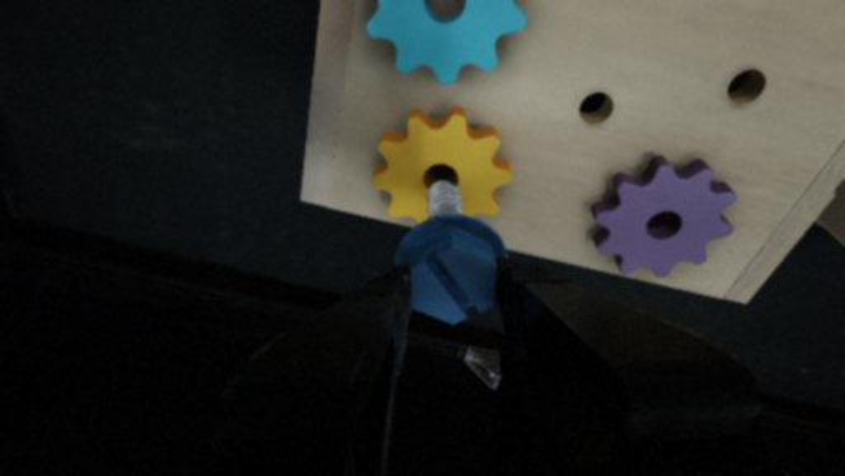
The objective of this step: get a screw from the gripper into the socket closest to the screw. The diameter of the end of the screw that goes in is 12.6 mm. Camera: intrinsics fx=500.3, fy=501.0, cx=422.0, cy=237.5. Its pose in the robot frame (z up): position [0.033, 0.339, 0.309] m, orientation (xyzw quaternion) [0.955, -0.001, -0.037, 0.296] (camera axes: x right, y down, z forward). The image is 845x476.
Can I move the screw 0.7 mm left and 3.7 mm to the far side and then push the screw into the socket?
Not yet. That move goes the wrong way. Tilt the screw's tail end 4.7° left and 2.7° to the far side, pivoting on its leading end. Move the screw 0.7 mm left and 3.7 mm to the near side. Then slide it straight in.

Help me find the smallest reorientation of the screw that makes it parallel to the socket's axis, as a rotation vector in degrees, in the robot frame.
[2, -5, 0]

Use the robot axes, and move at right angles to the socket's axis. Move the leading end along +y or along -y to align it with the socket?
+y

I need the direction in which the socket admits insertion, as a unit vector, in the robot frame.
[0.00, 0.00, -1.00]

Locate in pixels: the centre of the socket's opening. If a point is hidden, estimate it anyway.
[440, 180]

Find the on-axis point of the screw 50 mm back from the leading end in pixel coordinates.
[449, 269]

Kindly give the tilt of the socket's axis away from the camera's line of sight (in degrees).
27.9°

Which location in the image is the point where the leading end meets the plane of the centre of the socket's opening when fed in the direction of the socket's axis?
[441, 188]

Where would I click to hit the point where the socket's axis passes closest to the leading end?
[440, 184]
